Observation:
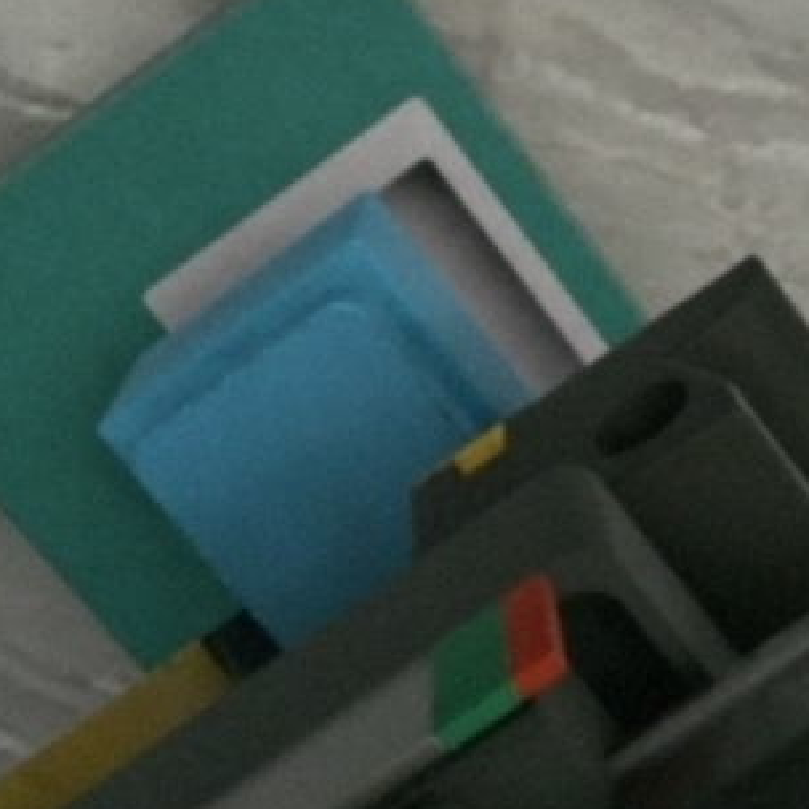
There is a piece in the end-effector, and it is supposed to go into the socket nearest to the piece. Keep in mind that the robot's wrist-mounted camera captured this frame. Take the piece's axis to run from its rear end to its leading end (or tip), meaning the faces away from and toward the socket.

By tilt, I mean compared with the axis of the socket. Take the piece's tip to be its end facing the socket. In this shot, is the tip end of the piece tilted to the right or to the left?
It's tilted to the right.

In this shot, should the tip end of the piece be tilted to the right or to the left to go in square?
It should be tilted to the left.

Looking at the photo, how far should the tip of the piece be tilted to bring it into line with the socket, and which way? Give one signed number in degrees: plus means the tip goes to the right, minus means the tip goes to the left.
-4°

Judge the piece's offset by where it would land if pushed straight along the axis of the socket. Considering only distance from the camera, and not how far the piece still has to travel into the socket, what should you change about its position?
Move it farther from the camera

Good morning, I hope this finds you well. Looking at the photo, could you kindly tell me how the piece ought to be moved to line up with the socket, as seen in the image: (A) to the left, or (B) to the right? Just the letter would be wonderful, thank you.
B

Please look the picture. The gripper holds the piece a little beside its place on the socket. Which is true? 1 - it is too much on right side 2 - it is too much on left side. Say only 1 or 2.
2

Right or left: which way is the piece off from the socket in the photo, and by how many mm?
Left, 5.7 mm
